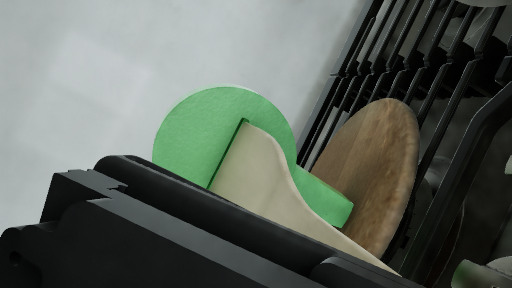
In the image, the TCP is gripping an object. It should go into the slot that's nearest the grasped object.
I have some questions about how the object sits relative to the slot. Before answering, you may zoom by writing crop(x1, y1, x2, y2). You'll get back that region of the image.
crop(150, 100, 310, 260)
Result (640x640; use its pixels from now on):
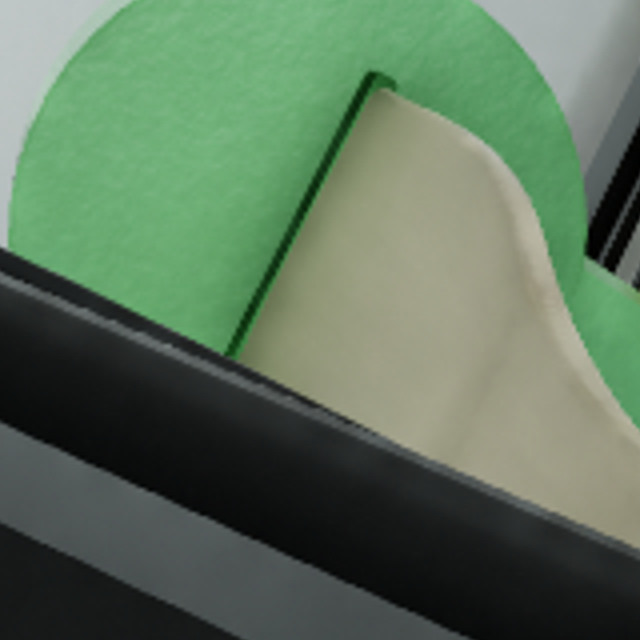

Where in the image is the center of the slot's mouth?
(302, 237)

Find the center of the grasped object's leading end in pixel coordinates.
(302, 241)

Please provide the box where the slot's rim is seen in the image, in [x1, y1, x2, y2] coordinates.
[205, 65, 401, 405]

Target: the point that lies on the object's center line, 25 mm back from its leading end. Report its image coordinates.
(342, 277)

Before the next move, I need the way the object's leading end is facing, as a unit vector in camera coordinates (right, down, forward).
[-0.31, -0.21, 0.93]

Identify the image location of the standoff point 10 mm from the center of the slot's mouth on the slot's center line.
(308, 249)

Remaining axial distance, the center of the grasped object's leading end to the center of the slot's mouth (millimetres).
Can't tell exactly from nearly end-on: about 0 to 9 mm. A side view would settle it.

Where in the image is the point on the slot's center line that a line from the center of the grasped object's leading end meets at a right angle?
(305, 242)

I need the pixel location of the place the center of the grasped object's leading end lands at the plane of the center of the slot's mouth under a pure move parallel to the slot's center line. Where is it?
(300, 236)

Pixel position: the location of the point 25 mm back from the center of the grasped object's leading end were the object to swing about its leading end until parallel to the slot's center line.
(316, 274)

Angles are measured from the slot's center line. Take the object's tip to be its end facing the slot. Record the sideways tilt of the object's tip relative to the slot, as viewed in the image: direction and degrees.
Left, 9.6°

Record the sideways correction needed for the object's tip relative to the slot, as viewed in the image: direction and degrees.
Right, 9.6°

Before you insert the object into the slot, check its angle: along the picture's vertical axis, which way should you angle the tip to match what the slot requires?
Down

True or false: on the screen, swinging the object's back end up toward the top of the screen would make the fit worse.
False
